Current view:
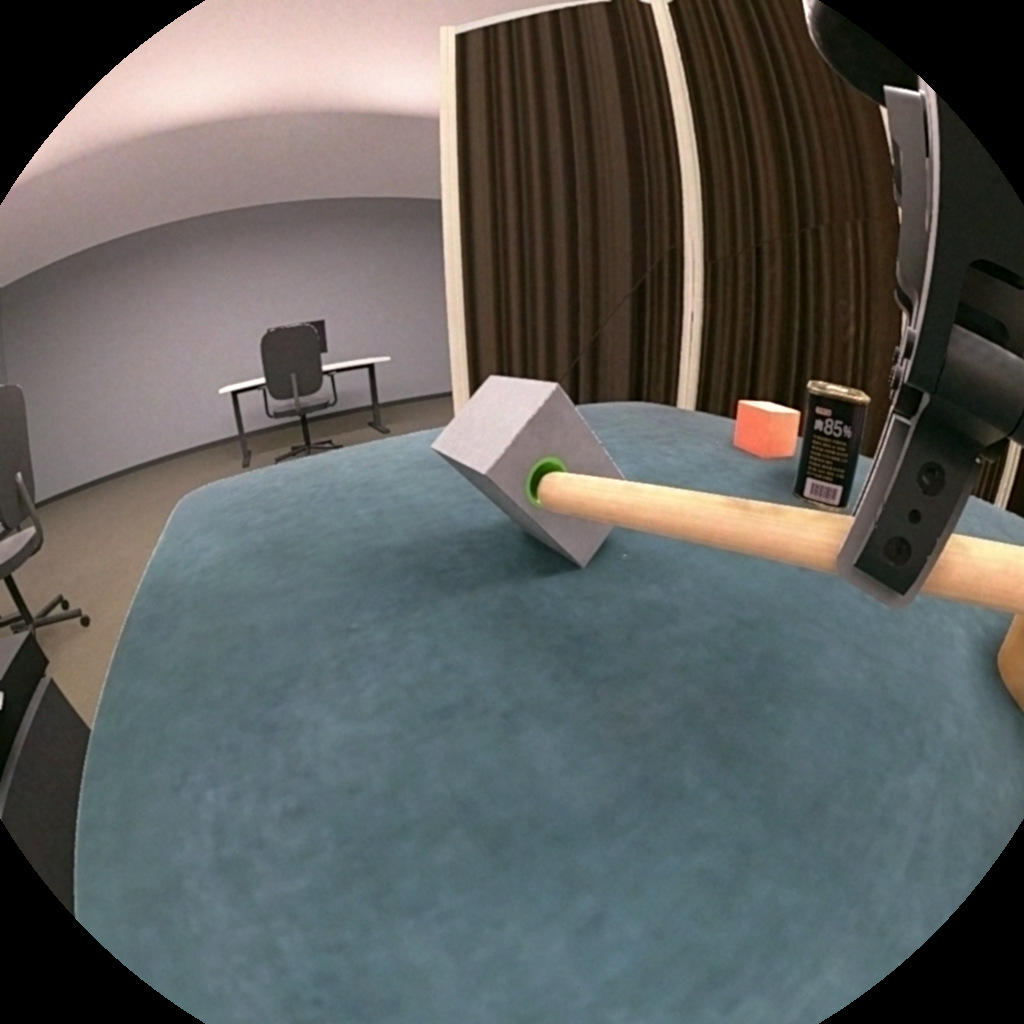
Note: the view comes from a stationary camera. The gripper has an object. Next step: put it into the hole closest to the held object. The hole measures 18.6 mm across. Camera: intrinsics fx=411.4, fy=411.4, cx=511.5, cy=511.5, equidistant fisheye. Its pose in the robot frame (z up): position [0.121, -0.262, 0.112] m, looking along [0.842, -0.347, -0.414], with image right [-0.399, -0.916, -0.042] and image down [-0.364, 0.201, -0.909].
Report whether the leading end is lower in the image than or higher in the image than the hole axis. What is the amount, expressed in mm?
2.8 mm lower

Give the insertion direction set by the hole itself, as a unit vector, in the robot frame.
[0.99, 0.16, 0.00]

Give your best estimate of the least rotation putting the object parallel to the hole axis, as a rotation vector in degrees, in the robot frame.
[2, -9, -7]

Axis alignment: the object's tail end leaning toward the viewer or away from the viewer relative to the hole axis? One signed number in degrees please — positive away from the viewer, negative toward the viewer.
1

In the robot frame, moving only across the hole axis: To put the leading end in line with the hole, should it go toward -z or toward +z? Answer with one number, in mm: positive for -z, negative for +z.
-0.1

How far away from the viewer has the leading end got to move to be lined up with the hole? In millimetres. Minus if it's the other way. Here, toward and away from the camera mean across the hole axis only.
4.3

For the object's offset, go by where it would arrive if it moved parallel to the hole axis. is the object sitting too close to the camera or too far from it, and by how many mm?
too close to the camera, 4.3 mm

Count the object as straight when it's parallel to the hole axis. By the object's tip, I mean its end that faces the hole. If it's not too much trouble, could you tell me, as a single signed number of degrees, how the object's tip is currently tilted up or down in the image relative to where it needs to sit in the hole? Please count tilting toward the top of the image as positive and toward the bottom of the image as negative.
-11°

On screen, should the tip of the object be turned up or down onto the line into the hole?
up

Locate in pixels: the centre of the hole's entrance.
(547, 482)

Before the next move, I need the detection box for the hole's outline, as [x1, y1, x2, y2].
[529, 461, 564, 503]

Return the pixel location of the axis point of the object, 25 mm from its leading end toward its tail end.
(595, 498)

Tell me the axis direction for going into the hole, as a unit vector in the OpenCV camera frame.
[-0.54, -0.33, 0.77]

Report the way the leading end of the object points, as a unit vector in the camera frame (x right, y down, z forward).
[-0.62, -0.15, 0.77]

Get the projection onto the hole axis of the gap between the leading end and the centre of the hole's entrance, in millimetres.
6.8

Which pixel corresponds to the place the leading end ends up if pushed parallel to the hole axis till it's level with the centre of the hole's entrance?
(537, 485)

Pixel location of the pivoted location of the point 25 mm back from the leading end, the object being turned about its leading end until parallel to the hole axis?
(590, 510)
